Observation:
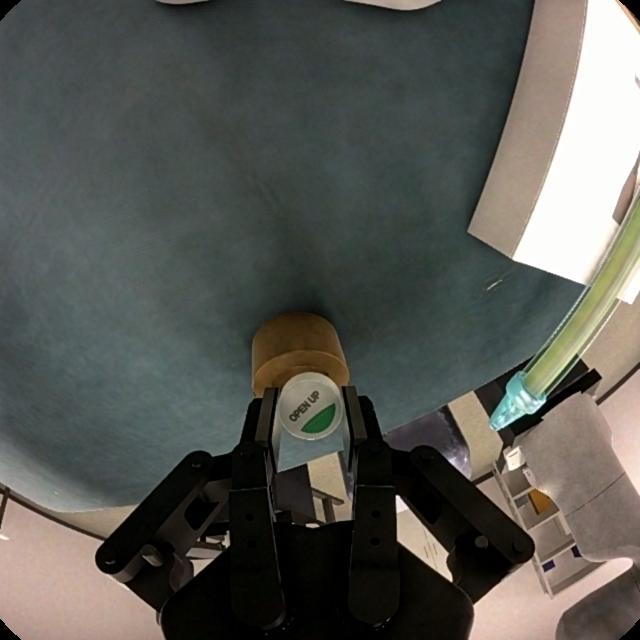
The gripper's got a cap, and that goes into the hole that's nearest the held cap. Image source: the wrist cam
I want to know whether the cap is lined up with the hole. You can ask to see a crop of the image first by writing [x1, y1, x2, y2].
[230, 340, 350, 460]
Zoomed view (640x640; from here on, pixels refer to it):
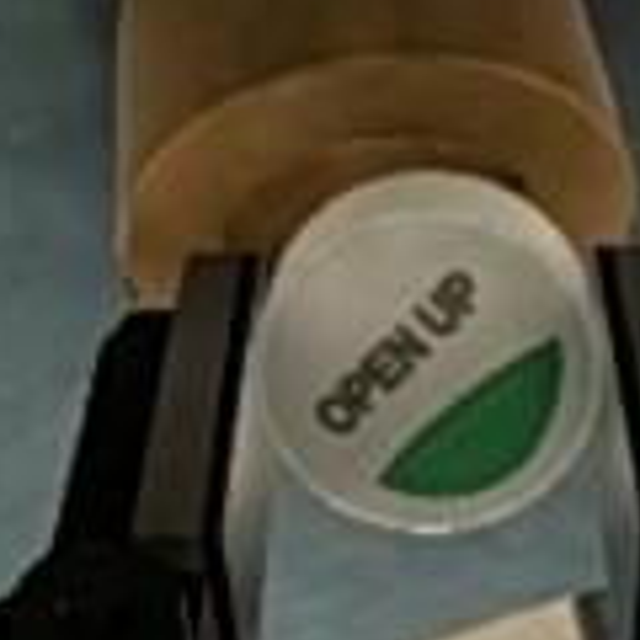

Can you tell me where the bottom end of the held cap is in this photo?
[430, 330]

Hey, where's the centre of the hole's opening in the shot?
[382, 248]

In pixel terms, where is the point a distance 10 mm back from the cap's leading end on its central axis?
[428, 363]

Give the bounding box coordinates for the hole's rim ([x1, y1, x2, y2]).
[220, 136, 542, 345]

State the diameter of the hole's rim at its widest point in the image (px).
324

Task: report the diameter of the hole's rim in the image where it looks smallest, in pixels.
205

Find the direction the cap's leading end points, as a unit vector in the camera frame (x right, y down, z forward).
[-0.02, -0.03, 1.00]

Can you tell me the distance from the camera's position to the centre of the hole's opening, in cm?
16.0 cm

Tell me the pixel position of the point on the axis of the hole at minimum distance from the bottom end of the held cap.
[396, 332]

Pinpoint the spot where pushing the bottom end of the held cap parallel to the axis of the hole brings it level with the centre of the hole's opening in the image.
[414, 246]

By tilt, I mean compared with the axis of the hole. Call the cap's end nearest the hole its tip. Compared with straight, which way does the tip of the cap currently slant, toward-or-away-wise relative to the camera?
Away from the camera

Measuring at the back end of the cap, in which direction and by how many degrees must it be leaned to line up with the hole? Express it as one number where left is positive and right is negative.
-4°

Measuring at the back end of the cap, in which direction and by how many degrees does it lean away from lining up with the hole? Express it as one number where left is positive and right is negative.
+4°

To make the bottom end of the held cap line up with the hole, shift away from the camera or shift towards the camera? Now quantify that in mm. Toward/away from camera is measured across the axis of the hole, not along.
0 mm

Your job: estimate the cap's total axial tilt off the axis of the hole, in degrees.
37
